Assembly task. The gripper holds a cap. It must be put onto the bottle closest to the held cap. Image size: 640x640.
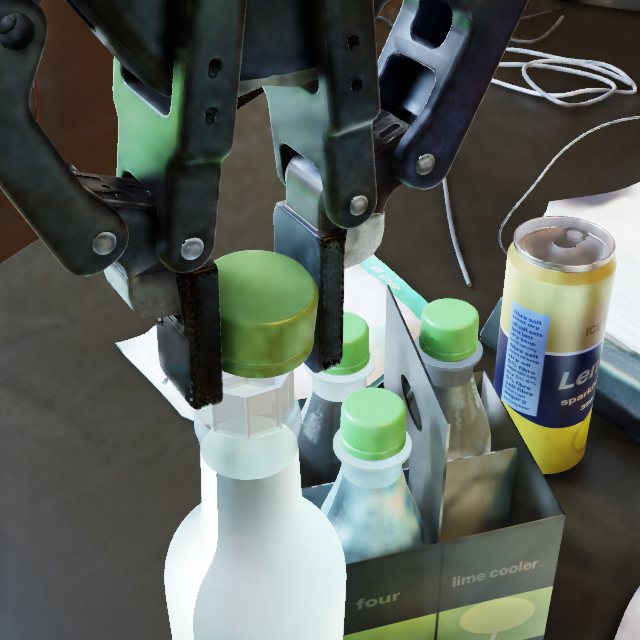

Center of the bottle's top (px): (245, 367)
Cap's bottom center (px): (254, 337)
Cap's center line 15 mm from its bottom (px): (258, 288)
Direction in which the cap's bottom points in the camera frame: [-0.09, 0.75, 0.65]
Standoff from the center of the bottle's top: 5.5 mm
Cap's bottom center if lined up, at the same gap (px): (244, 348)
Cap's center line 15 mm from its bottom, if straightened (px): (252, 283)
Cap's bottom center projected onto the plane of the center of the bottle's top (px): (255, 356)

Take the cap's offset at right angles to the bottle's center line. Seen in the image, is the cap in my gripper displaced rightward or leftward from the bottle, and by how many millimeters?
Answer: Rightward, 2.5 mm

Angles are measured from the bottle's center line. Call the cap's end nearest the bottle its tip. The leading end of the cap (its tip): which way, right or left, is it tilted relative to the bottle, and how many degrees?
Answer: Left, 4.7°

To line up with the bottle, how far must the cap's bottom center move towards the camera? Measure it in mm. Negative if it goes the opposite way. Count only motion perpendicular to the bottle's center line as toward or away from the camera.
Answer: 4.0

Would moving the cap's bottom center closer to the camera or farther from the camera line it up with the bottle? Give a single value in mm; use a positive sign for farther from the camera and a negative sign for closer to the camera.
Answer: -4.0

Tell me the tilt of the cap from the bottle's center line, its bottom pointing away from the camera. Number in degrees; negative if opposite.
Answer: 7.2

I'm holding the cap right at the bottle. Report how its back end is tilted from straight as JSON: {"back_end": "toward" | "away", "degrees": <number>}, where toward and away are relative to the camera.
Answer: {"back_end": "toward", "degrees": 7.2}
